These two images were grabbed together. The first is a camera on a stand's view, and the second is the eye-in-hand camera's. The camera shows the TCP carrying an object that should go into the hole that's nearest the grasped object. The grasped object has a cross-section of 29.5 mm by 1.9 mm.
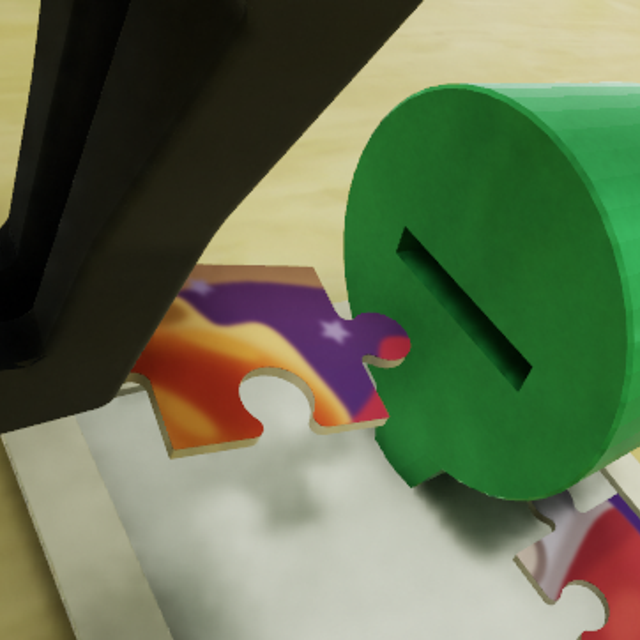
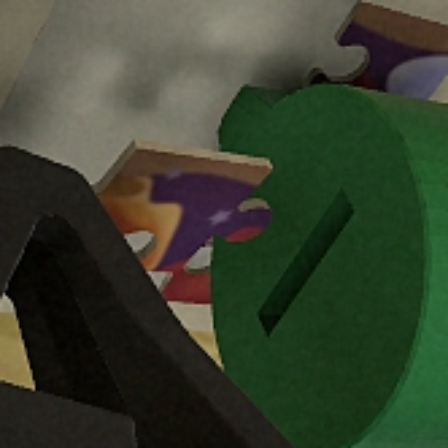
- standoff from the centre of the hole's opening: 6.6 mm
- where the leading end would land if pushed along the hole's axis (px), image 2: (294,225)
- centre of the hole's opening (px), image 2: (303,265)
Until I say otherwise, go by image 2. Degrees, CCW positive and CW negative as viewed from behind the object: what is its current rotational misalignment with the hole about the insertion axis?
-5°
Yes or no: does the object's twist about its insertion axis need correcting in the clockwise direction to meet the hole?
No
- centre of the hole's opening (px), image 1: (459,305)
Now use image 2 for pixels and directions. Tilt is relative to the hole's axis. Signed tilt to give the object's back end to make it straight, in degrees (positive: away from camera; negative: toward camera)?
+11°
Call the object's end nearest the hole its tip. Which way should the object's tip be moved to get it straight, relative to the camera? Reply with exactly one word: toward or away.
toward
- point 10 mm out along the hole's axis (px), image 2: (257,261)
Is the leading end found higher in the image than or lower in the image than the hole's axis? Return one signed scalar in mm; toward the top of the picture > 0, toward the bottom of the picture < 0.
6.9
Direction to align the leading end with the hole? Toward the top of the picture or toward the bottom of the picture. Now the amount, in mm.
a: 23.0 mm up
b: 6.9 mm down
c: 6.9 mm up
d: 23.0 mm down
b
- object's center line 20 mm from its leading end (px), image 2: (180,214)
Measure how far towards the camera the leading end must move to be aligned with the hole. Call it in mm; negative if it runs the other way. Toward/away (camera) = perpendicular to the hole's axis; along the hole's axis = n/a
3.6
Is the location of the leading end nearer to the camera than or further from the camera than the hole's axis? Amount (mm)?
3.6 mm further
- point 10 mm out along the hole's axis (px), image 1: (409,319)
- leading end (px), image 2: (264,222)
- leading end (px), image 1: (404,338)
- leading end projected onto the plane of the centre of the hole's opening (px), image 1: (436,328)
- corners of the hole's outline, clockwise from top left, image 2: (341,187), (355,211), (267,338), (256,313)
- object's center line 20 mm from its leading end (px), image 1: (288,345)
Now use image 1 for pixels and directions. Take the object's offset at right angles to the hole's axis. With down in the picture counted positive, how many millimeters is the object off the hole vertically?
2.5 mm
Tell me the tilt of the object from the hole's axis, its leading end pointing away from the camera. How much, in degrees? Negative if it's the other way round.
2
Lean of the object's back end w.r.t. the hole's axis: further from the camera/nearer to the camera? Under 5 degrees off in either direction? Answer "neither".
neither
